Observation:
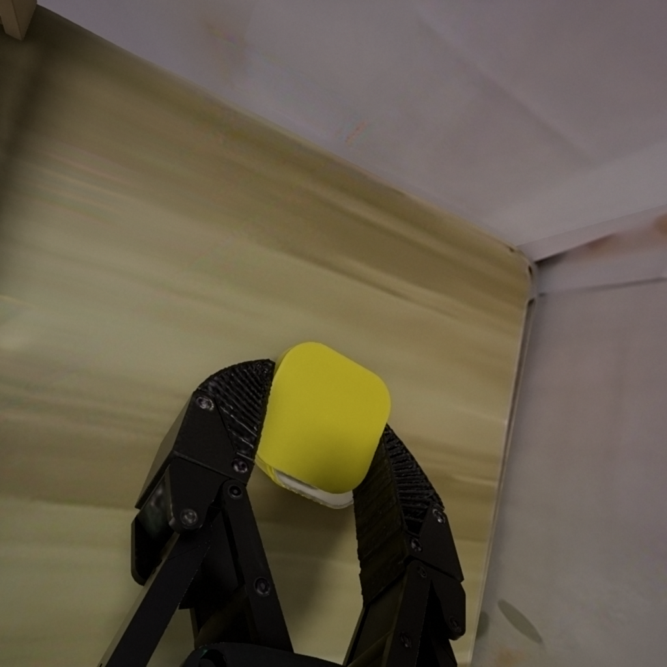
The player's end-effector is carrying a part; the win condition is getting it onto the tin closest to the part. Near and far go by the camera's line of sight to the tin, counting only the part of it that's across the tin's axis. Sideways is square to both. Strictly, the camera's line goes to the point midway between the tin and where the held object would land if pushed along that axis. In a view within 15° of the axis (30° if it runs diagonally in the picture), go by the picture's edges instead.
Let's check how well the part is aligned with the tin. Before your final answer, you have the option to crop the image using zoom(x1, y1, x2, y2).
zoom(130, 160, 510, 540)
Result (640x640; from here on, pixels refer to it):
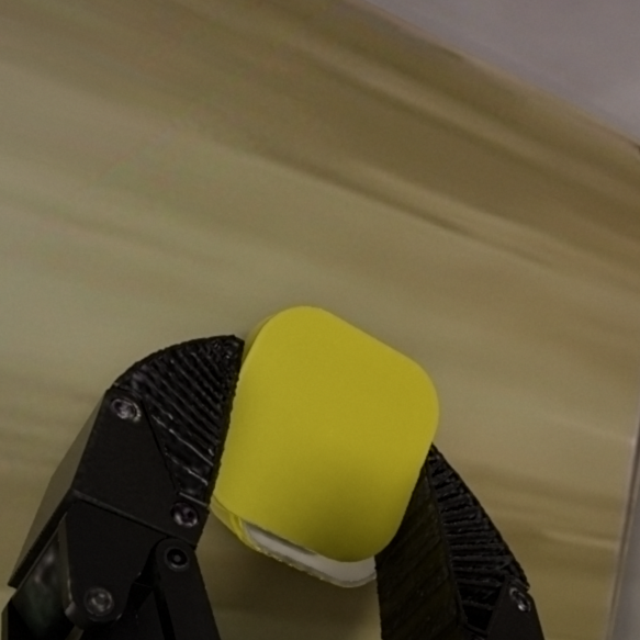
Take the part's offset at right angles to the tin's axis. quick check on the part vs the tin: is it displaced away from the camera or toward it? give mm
toward the camera, 21.5 mm
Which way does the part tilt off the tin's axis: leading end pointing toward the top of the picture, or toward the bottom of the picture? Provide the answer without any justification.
down
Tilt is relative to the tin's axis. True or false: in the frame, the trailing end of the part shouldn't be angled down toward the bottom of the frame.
False
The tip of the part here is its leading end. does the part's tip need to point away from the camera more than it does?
no
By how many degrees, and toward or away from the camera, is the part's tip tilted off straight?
5 degrees, away from the camera.
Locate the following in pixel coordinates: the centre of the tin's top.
(341, 482)
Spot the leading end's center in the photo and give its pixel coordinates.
(314, 431)
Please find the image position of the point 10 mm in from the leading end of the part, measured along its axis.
(328, 432)
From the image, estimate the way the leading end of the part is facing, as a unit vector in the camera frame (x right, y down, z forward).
[-0.39, 0.17, 0.90]
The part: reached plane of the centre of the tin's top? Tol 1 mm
no
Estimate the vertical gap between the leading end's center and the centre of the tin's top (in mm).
15.8
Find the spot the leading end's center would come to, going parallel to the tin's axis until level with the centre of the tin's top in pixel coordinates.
(292, 423)
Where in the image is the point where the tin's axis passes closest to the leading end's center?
(366, 494)
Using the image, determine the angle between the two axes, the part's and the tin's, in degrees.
8
